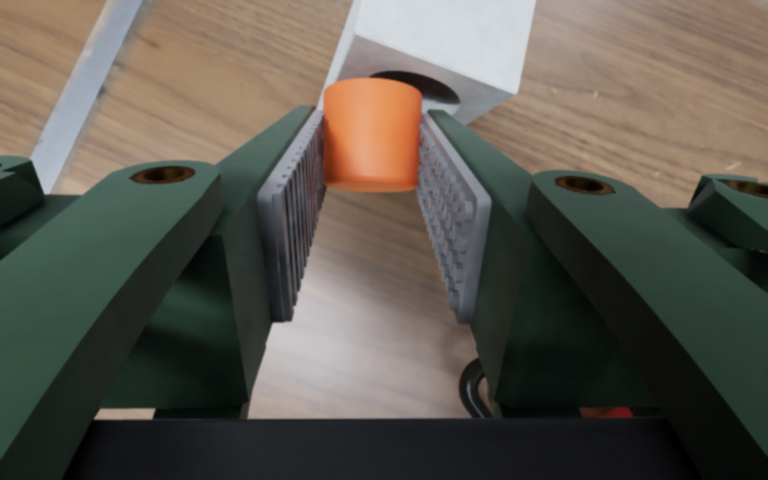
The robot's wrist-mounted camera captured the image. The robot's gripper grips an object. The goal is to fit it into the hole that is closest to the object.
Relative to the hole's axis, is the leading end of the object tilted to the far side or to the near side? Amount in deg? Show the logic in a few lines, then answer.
If it were straight, the object would be seen about 67° from end-on
It's seen about 71° from end-on
Its tail end leans 71 - 67 = 4° to the far side, so its leading end points to the near side
=> 4° to the near side
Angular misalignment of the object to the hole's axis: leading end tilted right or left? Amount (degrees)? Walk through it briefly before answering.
Leading end at (373, 96)
20 mm back along its center line: (371, 168)
If it were straight, that would be at (357, 165)
The difference has a component of 13.9 px right
At about 3.62 px/mm, that's 13.9 / 3.62 = 3.8 mm
Its tail end leans asin(3.8 / 20) = 11° that way, so its leading end points left
=> 11° left
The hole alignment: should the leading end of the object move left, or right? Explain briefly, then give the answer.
Leading end at (373, 96), hole at (411, 97)
Gap along the axis ≈ 3.0 mm
Pushed straight in, it lands at (375, 86)
Its miss has a component of 37.4 px left
Scale that way ≈ 3.55 px/mm
Offset = 37.4 / 3.55 = 10.5 mm
=> Right
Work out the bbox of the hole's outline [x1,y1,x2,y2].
[363, 70, 460, 118]
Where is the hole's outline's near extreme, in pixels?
(419, 74)
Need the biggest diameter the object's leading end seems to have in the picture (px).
98
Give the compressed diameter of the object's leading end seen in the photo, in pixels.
34
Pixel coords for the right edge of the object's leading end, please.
(421, 98)
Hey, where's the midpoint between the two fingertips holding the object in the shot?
(371, 151)
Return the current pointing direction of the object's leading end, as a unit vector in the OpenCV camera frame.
[0.03, -1.00, -0.01]
